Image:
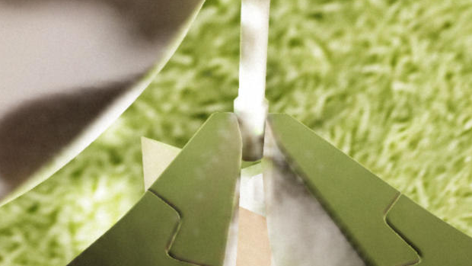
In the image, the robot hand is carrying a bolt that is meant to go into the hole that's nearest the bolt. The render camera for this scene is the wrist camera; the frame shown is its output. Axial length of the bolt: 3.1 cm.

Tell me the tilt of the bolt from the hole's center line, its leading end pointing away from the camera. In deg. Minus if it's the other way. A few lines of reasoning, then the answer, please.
Leading end at (249, 150)
20 mm back along its center line: (253, 52)
If it were straight, that would be at (253, 52)
The difference has a component of 0.3 px nearer to the camera
At about 3.09 px/mm, that's 0.3 / 3.09 = 0.1 mm
Its back end leans asin(0.1 / 20) = 0° that way
Answer: 0

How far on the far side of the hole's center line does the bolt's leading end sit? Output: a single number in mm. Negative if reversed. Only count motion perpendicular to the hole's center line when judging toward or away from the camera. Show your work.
Leading end at (249, 150), hole at (271, 188)
Gap along the axis ≈ 5.3 mm
Pushed straight in, it lands at (248, 174)
Its miss has a component of 12.5 px further from the camera
Scale that way ≈ 3.71 px/mm
Offset = 12.5 / 3.71 = 3.4 mm
Answer: +3.4
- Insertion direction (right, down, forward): [0.03, 0.85, 0.53]
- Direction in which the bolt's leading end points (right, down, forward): [0.03, 0.84, 0.54]
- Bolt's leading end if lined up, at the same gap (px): (273, 164)
